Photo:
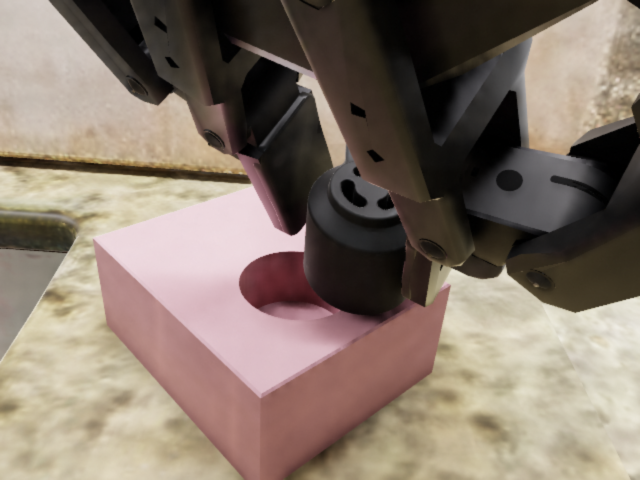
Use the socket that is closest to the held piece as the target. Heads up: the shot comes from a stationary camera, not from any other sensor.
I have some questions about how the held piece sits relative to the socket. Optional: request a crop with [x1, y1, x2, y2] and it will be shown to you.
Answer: [150, 80, 510, 440]
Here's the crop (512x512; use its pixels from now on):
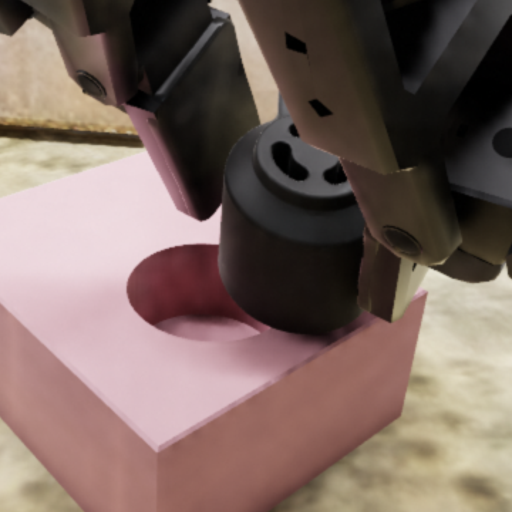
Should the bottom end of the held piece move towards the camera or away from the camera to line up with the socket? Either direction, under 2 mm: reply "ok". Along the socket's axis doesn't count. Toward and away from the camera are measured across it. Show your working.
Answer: Leading end at [297, 267], socket at [209, 288]
Gap along the axis ≈ 4.7 mm
Pushed straight in, it lands at [294, 287]
Its miss has a component of 8.4 px away from the camera
Scale that way ≈ 2.97 px/mm
Offset = 8.4 / 2.97 = 2.8 mm
Answer: Towards
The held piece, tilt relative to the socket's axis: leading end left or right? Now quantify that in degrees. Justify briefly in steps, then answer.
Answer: Leading end at [297, 267]
30 mm back along its center line: [318, 157]
If it were straight, that would be at [313, 125]
The difference has a component of 5.1 px right
At about 5.85 px/mm, that's 5.1 / 5.85 = 0.9 mm
Its rear end leans asin(0.9 / 30) = 2° that way, so its leading end points left
Answer: 2 degrees left
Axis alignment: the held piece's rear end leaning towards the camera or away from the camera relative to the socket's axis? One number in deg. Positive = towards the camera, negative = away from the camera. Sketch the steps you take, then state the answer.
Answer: If it were straight, the held piece would be seen about 56° from end-on
It's seen about 38° from end-on
Its rear end leans 56 - 38 = 18° towards the camera, so its leading end points away from the camera
Answer: 18
